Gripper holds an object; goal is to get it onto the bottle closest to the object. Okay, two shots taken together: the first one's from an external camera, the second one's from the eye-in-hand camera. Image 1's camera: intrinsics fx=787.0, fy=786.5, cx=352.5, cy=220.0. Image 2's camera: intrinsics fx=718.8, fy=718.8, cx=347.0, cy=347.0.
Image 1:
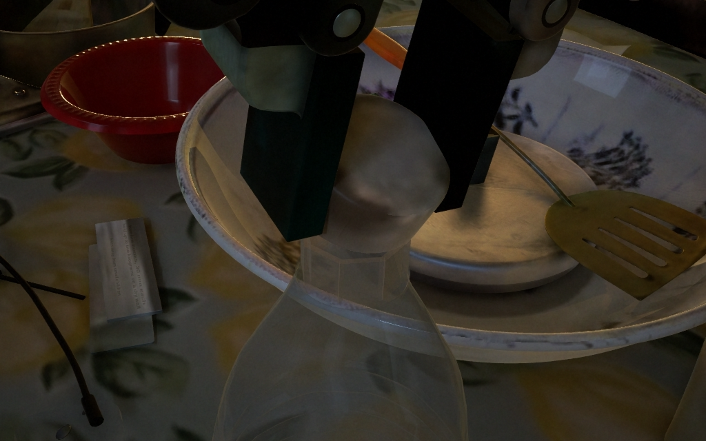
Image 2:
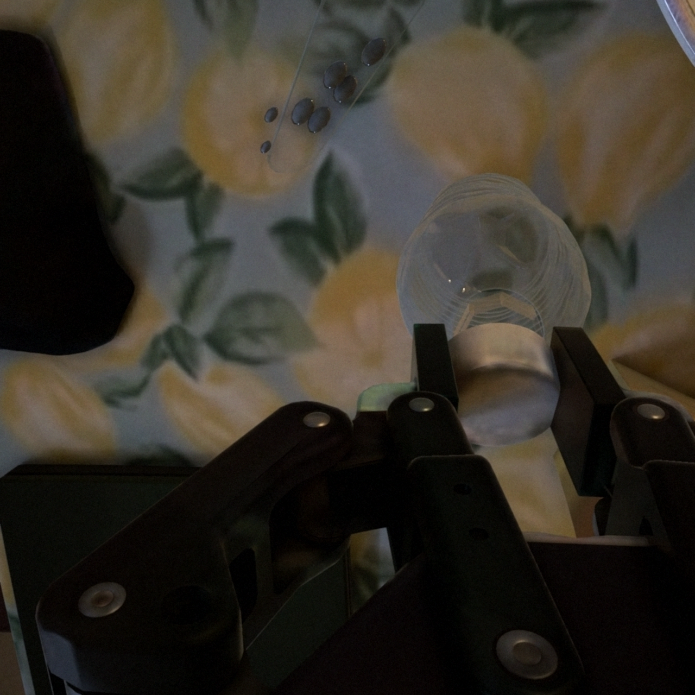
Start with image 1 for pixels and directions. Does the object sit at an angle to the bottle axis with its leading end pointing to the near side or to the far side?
Far side

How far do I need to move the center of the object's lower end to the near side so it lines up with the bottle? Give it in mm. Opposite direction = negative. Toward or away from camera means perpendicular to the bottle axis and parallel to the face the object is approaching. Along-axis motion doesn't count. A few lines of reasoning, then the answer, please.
Image 1: leading end at (353, 193), bottle at (354, 229)
Image 2: leading end at (493, 365), bottle at (499, 345)
Let g be the gap along the axis, d the offset away from image 1's camera, and s the offset to the right in image 1
s ≈ -0.4 mm
In image 1 it looks 7.1 mm out along the axis: 0.81 g + 0.59 d = 7.1
In image 2 it looks 4.5 mm out along the axis: 0.28 g - 0.69 d + 0.67 s = 4.5
Solving: g = 10.7 mm, d = -2.6 mm
So: -2.6

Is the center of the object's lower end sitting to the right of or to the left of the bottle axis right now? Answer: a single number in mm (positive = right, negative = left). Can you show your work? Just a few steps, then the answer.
Leading end at (353, 193), bottle at (354, 229)
Gap along the axis ≈ 10.7 mm
Pushed straight on, it lands at (352, 237)
Its miss has a component of 1.9 px left
Scale that way ≈ 4.94 px/mm
Offset = 1.9 / 4.94 = 0.4 mm
So: -0.4

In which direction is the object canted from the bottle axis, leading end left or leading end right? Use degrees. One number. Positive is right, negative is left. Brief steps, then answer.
Leading end at (353, 193)
10 mm back along its center line: (372, 162)
If it were straight, that would be at (355, 148)
The difference has a component of 17.5 px right
At about 5.42 px/mm, that's 17.5 / 5.42 = 3.2 mm
Its back end leans asin(3.2 / 10) = 19° that way, so its leading end points left
So: -19
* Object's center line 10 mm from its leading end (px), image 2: (497, 395)
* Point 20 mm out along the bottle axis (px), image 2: (503, 369)
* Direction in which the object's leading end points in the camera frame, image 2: [0.05, -0.68, 0.74]
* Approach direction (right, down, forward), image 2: [0.16, -0.28, 0.95]
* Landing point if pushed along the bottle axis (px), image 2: (492, 352)

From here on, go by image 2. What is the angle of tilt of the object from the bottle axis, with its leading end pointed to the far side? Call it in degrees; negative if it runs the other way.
-27
